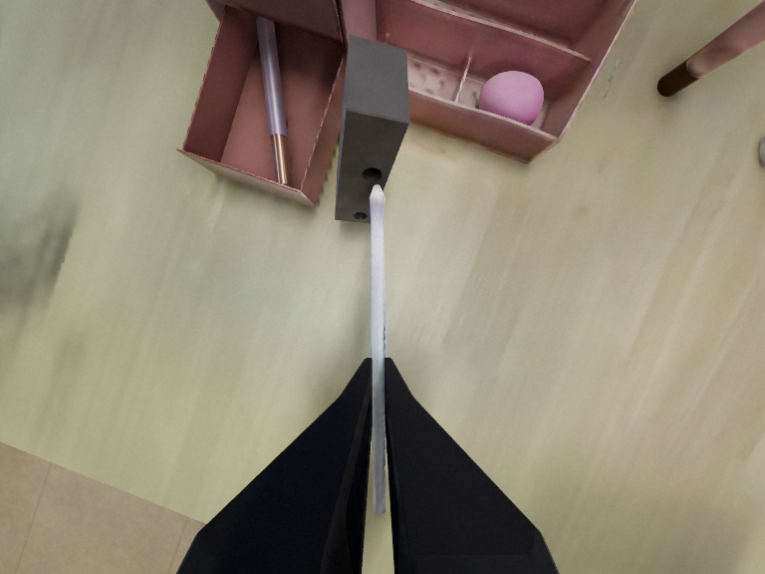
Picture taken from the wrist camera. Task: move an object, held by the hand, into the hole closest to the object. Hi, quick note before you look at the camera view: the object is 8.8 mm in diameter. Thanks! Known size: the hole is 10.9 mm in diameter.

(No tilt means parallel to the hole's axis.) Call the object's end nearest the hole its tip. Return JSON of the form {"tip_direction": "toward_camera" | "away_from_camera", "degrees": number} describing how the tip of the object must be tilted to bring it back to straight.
{"tip_direction": "toward_camera", "degrees": 4}

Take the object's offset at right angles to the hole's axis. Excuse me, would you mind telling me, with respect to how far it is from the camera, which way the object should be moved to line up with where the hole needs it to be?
Nearer the camera

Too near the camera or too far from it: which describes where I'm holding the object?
Too far from it.

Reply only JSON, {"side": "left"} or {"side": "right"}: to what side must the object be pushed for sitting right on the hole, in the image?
{"side": "left"}
